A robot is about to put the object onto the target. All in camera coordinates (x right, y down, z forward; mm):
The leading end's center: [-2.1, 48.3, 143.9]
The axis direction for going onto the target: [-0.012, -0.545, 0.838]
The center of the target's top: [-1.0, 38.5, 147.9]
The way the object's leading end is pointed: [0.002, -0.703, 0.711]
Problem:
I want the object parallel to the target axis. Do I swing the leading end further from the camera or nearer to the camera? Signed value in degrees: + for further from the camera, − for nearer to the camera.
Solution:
12

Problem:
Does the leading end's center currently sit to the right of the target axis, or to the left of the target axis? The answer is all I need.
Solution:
Left

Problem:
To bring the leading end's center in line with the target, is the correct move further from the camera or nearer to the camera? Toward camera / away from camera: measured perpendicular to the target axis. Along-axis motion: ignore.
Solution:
Nearer

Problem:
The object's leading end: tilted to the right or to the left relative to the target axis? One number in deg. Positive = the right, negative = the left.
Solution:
1
